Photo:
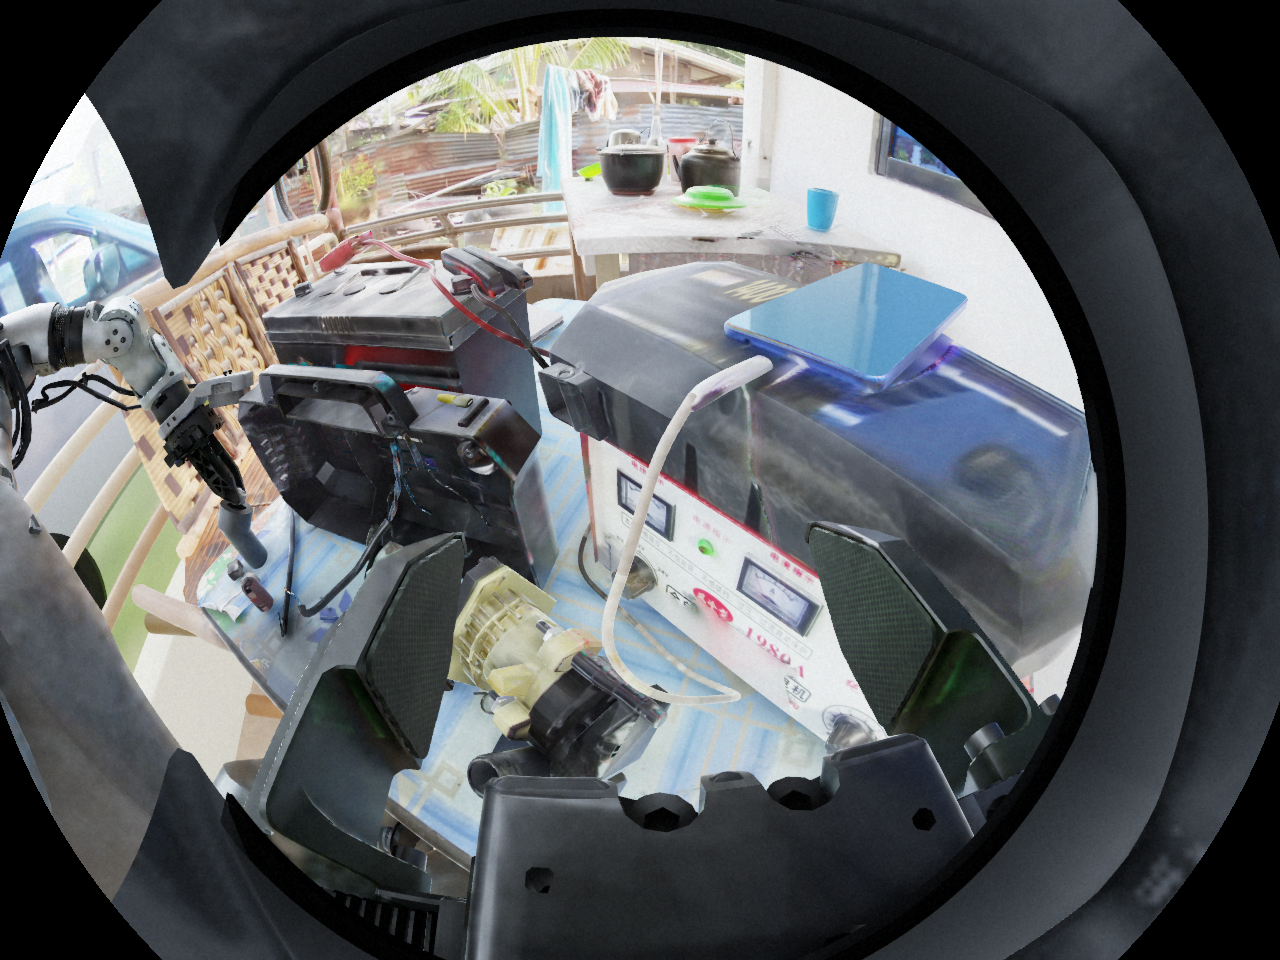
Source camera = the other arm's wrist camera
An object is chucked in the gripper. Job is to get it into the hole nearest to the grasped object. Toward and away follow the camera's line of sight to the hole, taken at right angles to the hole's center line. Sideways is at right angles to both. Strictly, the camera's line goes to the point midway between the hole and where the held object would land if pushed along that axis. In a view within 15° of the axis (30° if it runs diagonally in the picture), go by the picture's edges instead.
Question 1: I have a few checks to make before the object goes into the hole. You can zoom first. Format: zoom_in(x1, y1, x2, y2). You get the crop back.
zoom_in(190, 450, 290, 550)
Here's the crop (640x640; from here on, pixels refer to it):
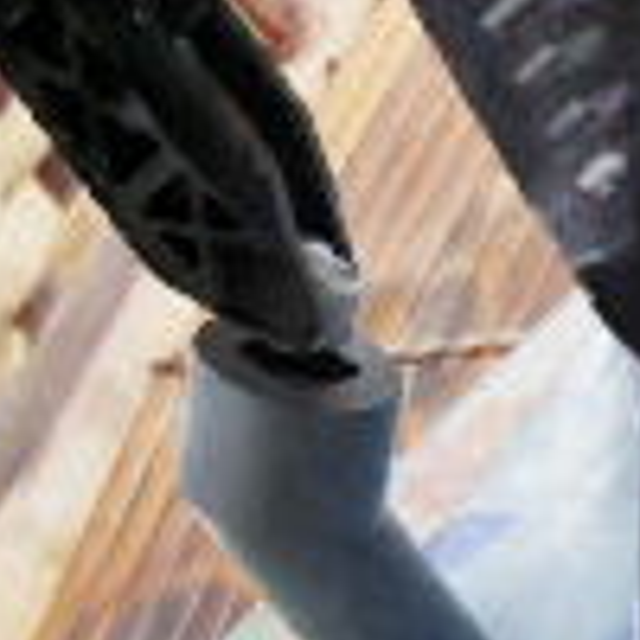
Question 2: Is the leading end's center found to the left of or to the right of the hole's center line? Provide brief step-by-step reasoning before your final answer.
Leading end at (289, 327), hole at (298, 359)
Gap along the axis ≈ 4.7 mm
Pushed straight in, it lands at (285, 353)
Its miss has a component of 13.7 px to the left
Scale that way ≈ 5.44 px/mm
Offset = 13.7 / 5.44 = 2.5 mm
Answer: Left
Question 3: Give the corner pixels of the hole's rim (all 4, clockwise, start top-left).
(226, 345), (299, 327), (371, 373), (297, 392)
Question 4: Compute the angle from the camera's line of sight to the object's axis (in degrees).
67 degrees
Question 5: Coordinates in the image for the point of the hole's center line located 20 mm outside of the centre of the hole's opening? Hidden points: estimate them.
(316, 246)
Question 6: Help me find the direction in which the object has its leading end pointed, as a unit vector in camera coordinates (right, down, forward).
[-0.43, 0.90, 0.04]
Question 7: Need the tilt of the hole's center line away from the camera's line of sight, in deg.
67 degrees
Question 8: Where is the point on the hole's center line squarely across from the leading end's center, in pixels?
(302, 333)
